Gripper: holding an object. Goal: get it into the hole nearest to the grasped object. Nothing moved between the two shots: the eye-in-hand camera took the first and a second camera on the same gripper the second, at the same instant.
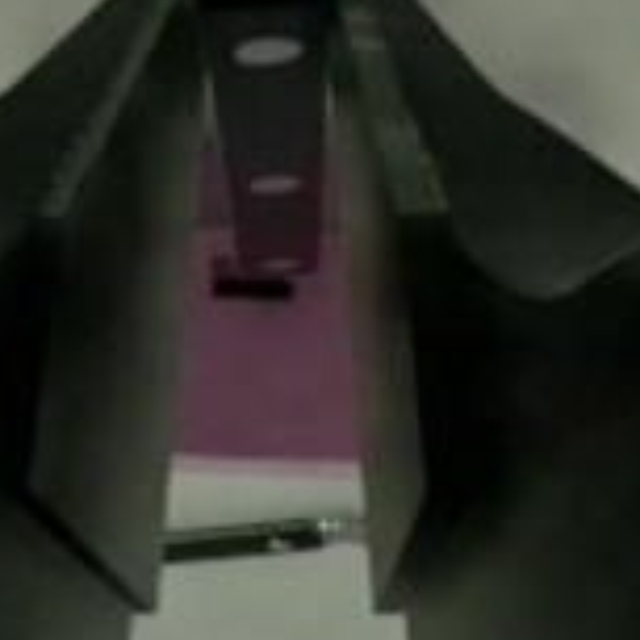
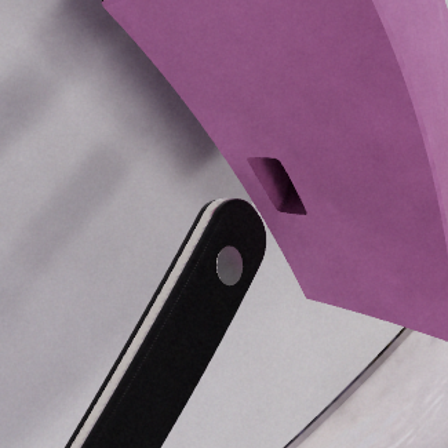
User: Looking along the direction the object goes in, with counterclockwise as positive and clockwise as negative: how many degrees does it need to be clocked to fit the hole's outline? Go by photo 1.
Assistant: -7°

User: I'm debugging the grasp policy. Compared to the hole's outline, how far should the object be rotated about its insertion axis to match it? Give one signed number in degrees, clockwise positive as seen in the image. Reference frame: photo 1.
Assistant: 7°

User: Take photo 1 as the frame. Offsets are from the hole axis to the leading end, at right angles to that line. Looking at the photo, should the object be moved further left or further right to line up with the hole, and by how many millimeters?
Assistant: Further left, 5 mm

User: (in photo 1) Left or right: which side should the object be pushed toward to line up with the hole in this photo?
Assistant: left

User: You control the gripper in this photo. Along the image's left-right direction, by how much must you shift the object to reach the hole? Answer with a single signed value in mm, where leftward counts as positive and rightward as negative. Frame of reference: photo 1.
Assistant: +5 mm
